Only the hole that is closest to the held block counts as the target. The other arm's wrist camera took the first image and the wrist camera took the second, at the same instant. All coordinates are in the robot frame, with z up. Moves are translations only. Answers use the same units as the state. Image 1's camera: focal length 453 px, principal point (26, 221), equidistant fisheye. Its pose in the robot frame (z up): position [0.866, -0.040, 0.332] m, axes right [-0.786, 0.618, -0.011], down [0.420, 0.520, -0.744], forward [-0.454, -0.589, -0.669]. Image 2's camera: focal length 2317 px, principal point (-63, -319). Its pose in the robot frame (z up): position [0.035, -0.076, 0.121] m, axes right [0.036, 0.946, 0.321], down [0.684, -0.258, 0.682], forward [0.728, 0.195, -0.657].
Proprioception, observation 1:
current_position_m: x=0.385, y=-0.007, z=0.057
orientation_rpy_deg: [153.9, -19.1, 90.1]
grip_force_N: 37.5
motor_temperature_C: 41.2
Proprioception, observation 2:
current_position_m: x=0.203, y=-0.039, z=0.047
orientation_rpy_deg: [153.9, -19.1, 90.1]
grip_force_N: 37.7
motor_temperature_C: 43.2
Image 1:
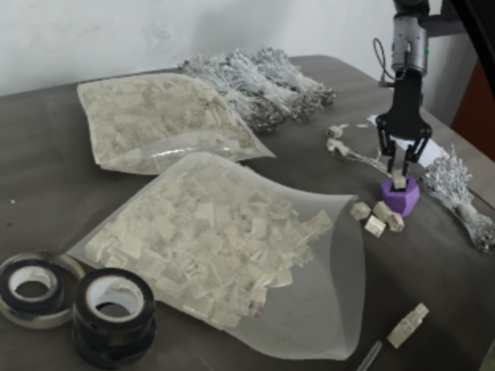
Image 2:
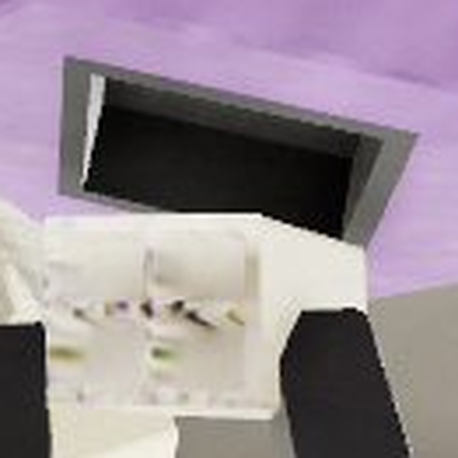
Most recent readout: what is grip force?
37.7 N
